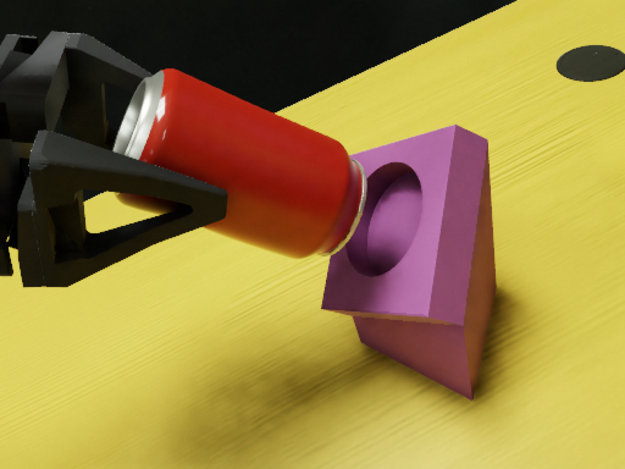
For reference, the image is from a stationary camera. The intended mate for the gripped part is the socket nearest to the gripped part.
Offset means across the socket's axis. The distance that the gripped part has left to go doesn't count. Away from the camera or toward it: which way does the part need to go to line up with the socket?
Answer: away
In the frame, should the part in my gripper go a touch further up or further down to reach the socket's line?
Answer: up
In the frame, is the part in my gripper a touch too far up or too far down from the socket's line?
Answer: down
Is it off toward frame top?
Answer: No
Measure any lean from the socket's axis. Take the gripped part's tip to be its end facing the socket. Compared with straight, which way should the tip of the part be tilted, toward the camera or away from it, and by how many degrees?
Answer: Away from the camera, 3.5°
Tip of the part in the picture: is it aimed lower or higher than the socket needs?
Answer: lower
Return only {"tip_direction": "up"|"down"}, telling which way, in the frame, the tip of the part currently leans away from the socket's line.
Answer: {"tip_direction": "down"}
